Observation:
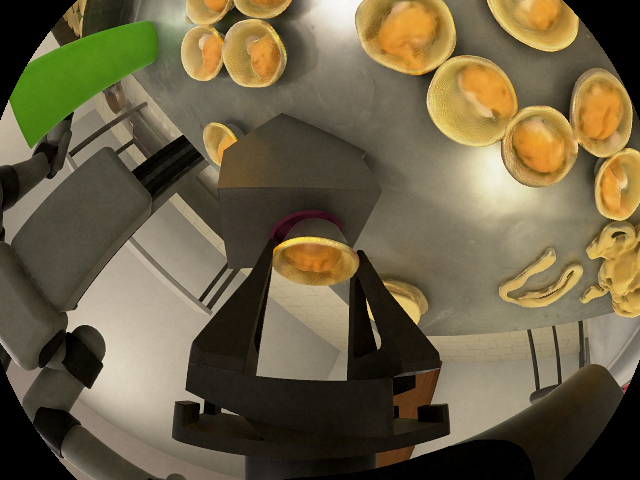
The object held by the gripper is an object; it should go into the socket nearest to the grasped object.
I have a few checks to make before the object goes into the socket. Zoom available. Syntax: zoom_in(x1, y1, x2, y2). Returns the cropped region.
zoom_in(250, 160, 380, 290)
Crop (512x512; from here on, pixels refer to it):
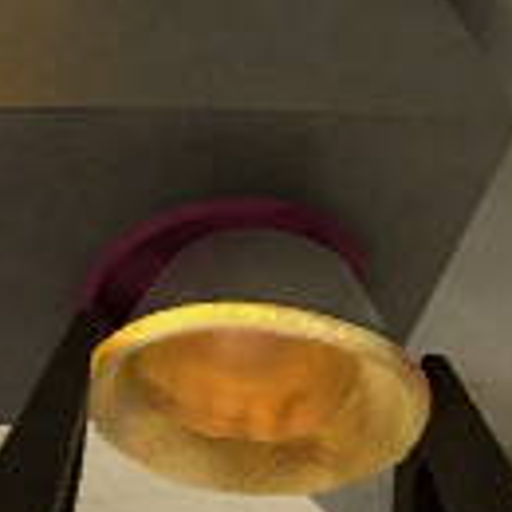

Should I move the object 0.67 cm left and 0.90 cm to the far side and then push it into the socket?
No. Tilt the object's rear end 13.1° right, pivoting on its leading end. Then make that move, and slide it straight in.

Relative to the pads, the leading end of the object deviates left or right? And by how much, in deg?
0.4° left
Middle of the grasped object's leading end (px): (256, 289)
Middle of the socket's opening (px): (218, 305)
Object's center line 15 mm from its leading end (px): (254, 368)
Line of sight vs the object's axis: 52.2°
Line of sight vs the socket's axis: 52.9°
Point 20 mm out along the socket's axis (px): (241, 403)
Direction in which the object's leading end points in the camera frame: [0.01, -0.81, 0.59]
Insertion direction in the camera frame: [-0.22, -0.78, 0.58]
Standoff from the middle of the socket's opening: 0.57 cm
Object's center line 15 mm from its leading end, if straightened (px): (277, 366)
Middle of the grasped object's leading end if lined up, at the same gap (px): (224, 331)
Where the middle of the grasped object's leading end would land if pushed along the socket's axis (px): (249, 263)
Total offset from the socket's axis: 1.12 cm
